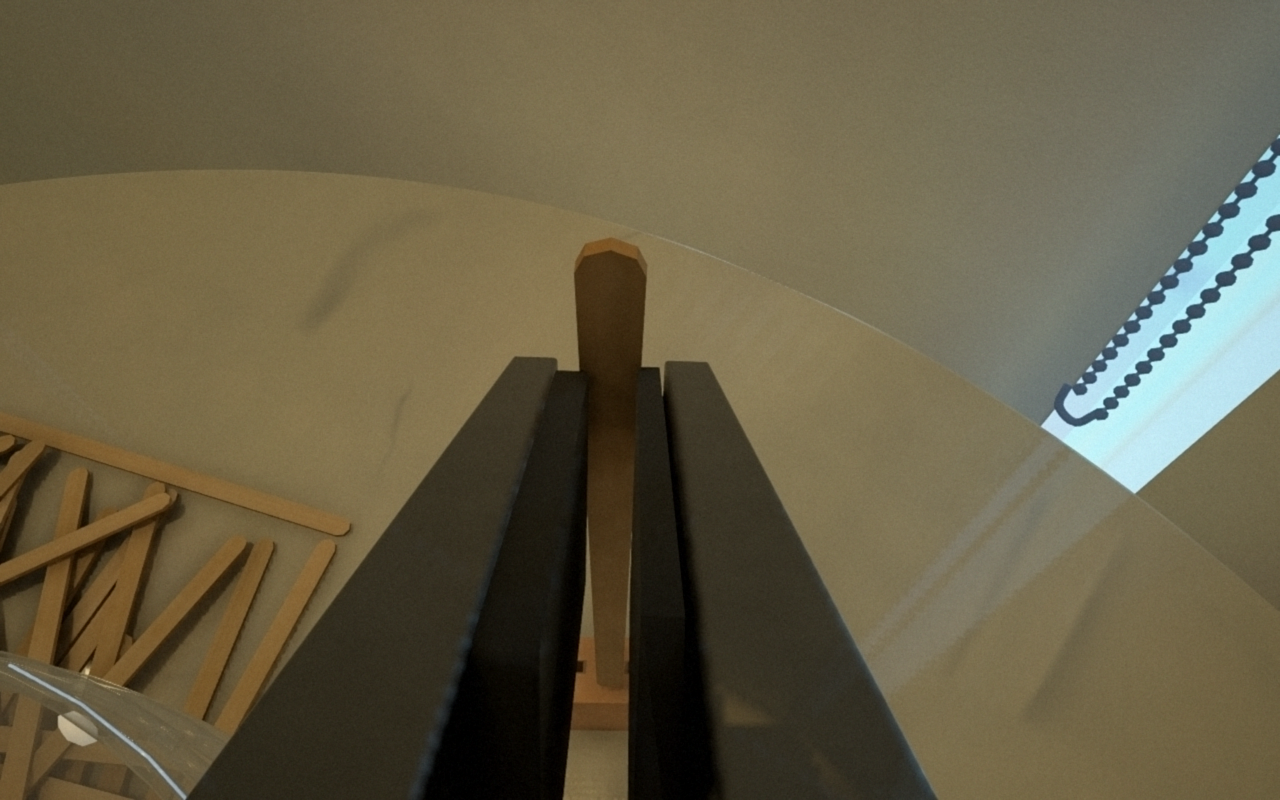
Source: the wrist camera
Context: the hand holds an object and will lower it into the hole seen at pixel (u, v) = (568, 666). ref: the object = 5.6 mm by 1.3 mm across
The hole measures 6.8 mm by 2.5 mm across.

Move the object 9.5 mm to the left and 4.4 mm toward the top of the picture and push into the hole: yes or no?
No. Twist the object 2 degrees anticlockwise, as seen from its tail end. Then make that move, and slide it straight in.

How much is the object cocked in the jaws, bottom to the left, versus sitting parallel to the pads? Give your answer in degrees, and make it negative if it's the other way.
0

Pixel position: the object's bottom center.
(609, 684)

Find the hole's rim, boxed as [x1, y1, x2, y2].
[552, 660, 583, 672]

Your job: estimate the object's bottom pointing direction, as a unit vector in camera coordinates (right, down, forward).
[-0.03, 0.54, 0.84]

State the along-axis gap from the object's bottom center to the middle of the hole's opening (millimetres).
2.6

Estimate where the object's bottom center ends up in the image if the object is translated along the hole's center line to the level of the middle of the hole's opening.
(609, 687)
